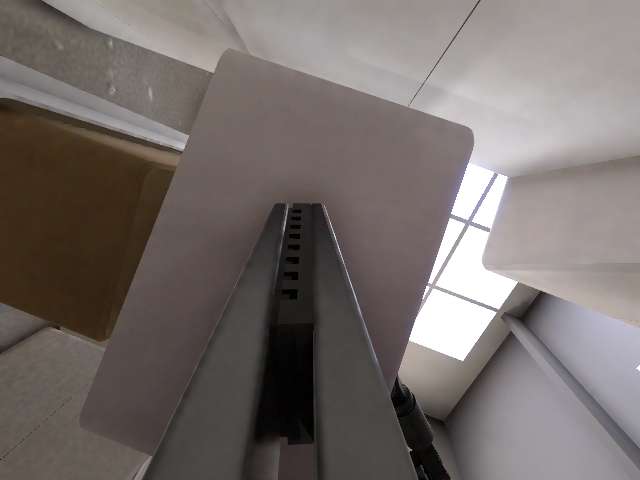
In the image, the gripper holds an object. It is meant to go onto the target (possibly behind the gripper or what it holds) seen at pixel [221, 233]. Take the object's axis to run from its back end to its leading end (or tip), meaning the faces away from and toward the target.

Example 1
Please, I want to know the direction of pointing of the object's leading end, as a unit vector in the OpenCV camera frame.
[-0.94, -0.34, 0.04]
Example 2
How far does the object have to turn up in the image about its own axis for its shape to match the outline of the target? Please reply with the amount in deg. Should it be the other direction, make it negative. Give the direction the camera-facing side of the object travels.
-12
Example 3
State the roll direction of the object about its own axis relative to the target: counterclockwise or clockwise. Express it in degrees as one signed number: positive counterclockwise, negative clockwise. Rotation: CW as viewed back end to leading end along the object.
-12
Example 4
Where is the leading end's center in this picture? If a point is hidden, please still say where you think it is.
(256,245)
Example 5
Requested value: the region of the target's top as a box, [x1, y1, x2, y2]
[99, 162, 271, 347]
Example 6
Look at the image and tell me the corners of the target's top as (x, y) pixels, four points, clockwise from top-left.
(145,162), (271,186), (247,258), (99,347)
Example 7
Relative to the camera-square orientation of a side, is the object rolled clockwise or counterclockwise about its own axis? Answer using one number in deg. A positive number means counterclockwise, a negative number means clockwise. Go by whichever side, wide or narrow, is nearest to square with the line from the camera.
+3
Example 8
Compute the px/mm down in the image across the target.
1.4
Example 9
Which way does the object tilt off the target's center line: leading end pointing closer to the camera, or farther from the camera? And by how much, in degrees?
farther, 1°
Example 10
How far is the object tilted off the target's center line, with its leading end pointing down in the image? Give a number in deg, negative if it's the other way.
+1
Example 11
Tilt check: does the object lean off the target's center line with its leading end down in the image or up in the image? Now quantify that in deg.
down, 1°
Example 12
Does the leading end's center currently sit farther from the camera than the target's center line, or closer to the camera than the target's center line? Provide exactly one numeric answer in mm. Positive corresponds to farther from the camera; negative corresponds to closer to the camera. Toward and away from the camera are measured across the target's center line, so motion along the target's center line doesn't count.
-15.8
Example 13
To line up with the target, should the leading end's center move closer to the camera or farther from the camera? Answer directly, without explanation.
farther
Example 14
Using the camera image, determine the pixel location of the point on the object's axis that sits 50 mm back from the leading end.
(325,270)
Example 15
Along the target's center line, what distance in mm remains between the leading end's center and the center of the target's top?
31.3 mm
